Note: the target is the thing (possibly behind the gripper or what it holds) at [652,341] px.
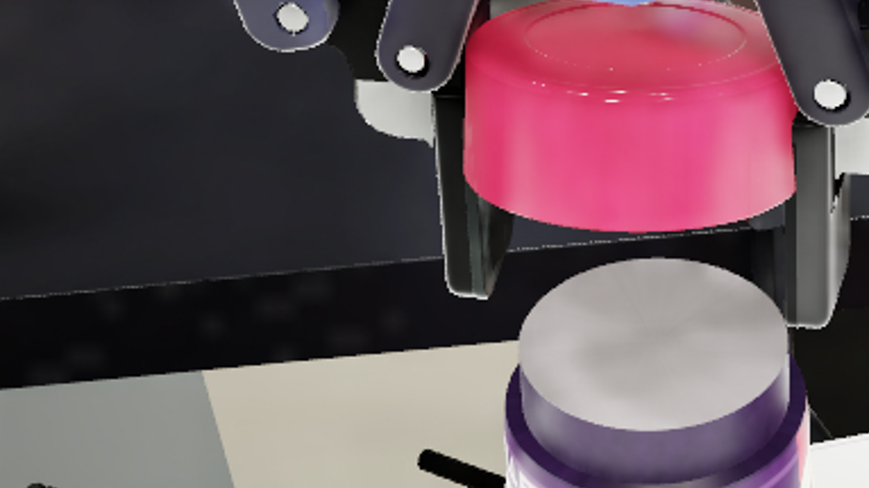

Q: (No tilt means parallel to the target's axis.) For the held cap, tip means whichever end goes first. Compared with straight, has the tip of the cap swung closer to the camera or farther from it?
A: closer
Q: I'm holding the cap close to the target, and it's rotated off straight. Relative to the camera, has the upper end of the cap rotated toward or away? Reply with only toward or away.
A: away
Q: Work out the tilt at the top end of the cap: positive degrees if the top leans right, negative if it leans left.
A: +3°
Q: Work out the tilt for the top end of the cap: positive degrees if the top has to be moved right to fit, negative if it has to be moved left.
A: -3°
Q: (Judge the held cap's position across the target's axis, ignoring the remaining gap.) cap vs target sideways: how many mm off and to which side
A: 1.8 mm, left
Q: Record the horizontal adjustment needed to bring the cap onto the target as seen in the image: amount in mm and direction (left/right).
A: 1.8 mm right
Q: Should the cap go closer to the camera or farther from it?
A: Farther
